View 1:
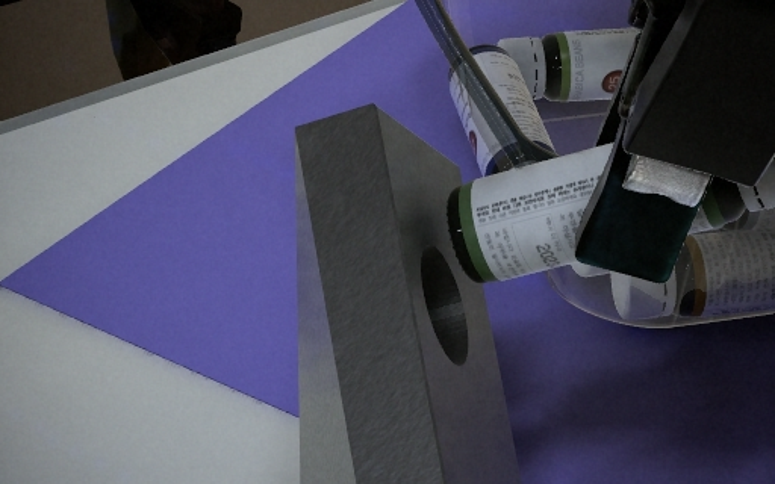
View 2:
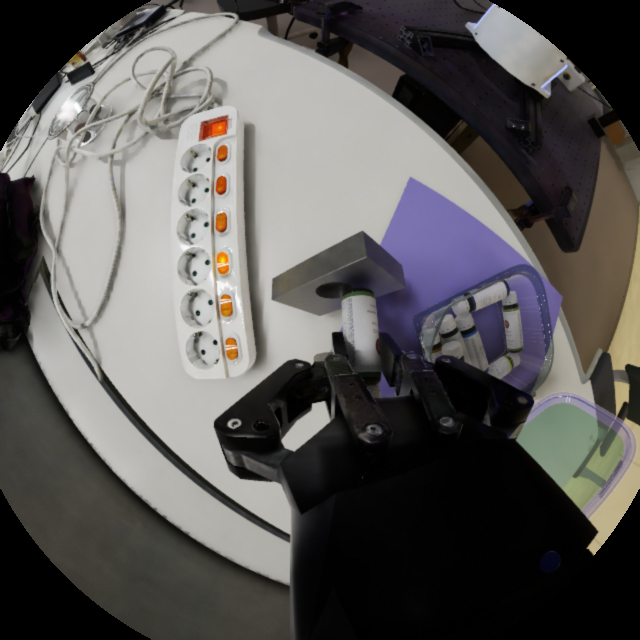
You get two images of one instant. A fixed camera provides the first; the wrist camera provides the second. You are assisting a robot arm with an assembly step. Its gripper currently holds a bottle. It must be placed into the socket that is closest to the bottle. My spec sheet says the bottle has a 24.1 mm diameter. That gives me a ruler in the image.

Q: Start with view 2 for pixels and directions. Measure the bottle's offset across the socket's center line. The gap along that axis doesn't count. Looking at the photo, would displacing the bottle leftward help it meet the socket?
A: Yes

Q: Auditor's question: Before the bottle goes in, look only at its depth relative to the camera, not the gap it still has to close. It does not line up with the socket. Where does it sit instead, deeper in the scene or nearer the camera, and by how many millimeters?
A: Nearer the camera, 4.3 mm

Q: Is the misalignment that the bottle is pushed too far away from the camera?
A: No
